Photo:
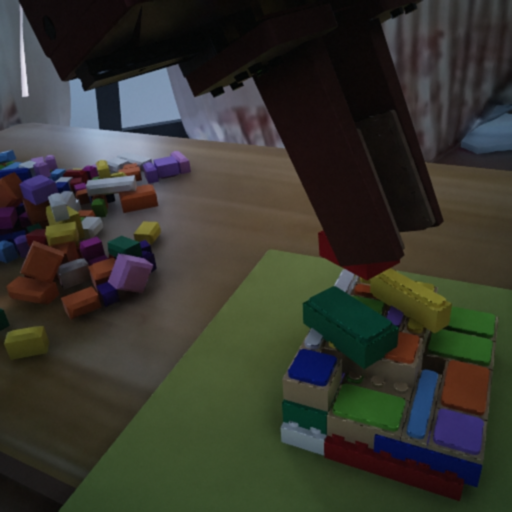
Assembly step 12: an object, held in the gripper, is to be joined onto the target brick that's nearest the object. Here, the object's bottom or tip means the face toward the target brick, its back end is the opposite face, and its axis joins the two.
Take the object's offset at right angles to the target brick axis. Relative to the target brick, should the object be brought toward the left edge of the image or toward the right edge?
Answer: It should be brought toward the left edge.
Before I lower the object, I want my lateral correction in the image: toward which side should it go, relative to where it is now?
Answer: The left.
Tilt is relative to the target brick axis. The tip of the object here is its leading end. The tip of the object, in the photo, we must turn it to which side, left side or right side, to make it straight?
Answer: left
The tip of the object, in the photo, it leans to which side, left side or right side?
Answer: right
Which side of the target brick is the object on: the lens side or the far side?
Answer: the far side
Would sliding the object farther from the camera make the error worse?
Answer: Yes
